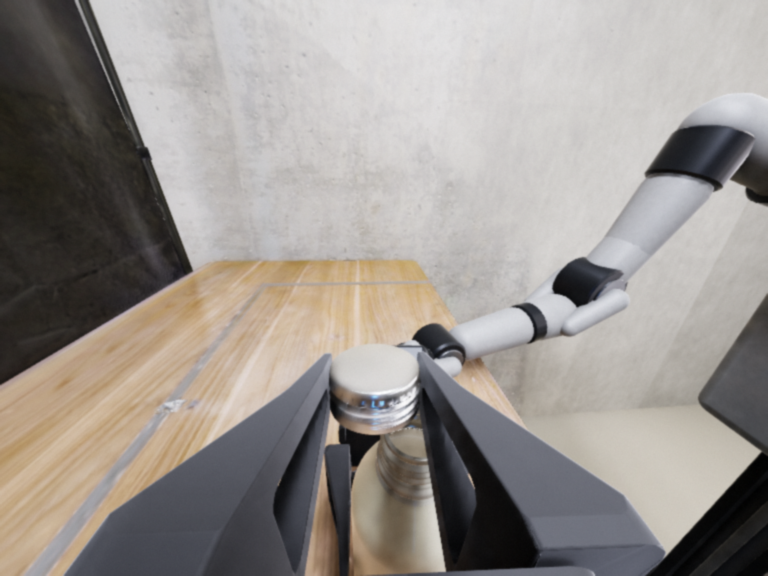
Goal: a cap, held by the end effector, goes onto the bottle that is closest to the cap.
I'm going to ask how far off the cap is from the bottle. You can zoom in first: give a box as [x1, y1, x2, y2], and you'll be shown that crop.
[230, 300, 480, 550]
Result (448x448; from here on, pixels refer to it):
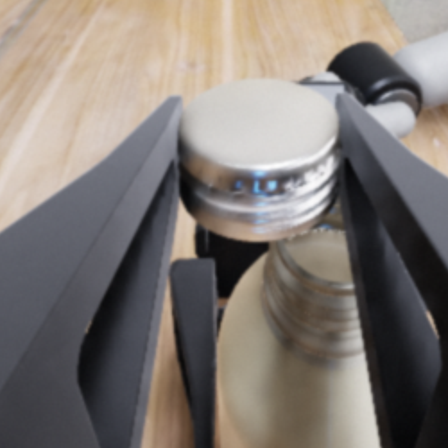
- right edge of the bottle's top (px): (397, 234)
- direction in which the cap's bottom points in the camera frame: [-0.01, 0.96, 0.27]
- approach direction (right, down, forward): [-0.02, 0.92, 0.40]
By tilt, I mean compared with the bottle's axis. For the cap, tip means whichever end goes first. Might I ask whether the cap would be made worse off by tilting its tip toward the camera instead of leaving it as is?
Yes
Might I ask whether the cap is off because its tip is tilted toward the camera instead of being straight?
Yes
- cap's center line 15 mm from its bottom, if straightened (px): (260, 127)
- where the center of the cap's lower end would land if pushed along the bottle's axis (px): (258, 240)
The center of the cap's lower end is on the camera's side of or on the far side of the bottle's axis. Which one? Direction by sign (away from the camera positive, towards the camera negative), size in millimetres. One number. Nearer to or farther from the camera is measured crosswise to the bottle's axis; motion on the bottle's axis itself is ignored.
-6.1
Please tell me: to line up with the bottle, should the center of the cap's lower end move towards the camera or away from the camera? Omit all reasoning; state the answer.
away
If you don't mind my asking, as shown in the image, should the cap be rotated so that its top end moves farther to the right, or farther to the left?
Its top end should move 2° farther to the right.
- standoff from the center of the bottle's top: 22.4 mm
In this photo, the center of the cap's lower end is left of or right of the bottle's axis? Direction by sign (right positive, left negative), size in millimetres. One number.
-19.9
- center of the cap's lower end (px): (259, 176)
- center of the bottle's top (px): (334, 227)
